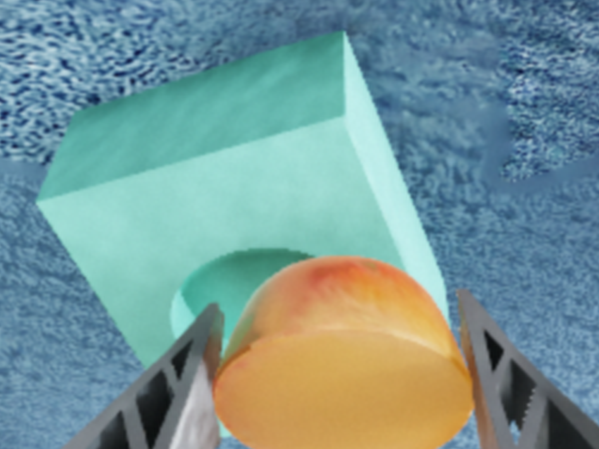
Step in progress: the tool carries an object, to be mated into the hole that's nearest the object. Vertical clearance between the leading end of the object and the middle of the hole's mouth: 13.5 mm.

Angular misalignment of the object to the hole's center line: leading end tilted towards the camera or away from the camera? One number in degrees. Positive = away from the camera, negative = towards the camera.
-7

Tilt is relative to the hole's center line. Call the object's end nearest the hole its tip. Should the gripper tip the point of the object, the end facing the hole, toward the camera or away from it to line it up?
Away from it

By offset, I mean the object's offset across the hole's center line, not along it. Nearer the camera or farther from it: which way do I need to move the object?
Farther from it.

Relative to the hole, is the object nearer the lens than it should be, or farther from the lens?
Nearer

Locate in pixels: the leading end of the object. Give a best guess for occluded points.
[341, 311]

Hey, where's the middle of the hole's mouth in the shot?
[271, 323]

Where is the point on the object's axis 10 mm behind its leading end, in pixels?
[342, 366]

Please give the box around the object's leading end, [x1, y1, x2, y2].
[248, 250, 435, 364]

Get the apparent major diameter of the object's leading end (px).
187

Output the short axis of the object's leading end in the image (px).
113

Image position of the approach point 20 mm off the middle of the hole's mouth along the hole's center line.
[264, 416]

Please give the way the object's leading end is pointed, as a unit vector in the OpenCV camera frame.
[0.02, -0.60, 0.80]

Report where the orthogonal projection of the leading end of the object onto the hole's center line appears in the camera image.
[267, 383]

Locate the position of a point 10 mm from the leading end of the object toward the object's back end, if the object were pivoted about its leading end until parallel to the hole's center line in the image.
[342, 361]

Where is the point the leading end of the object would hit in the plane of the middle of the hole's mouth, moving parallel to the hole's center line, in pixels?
[340, 252]
